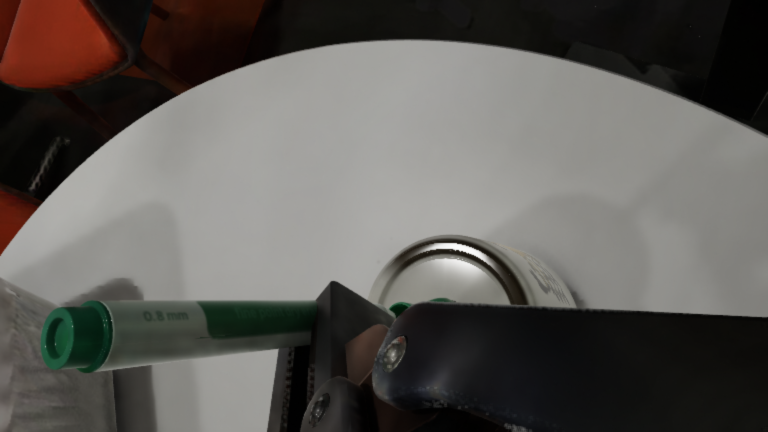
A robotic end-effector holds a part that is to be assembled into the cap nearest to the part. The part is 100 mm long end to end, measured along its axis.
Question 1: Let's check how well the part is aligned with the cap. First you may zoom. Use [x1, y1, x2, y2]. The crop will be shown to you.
[340, 270, 440, 370]
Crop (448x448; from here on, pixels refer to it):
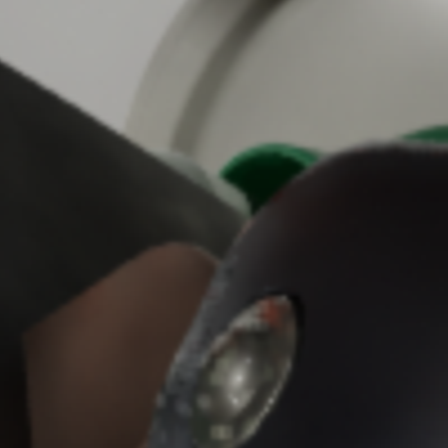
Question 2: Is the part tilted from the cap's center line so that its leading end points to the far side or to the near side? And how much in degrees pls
Hard to tell from this view: probably between 32° to the near side and 7° to the far side. I'd look again from closer, or from another side.
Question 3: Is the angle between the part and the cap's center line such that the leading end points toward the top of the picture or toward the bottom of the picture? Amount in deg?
Can't tell exactly from this view: somewhere between 28° up and 11° down. A closer look or another angle would help.
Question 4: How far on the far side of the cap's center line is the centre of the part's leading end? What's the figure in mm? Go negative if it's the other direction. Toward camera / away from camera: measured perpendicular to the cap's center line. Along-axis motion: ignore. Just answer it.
-0.5
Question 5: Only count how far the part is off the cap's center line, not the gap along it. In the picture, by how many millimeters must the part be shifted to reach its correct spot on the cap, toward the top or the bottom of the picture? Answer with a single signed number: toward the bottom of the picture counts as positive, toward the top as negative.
+0.8 mm
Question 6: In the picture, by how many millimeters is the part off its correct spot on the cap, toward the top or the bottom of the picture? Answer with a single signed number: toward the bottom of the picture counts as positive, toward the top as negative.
-0.8 mm
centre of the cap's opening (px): (269, 219)
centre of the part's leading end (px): (265, 208)
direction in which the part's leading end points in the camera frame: [0.50, 0.14, 0.85]
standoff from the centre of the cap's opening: 1.9 mm
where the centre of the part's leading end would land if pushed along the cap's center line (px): (276, 209)
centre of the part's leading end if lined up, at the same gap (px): (258, 218)
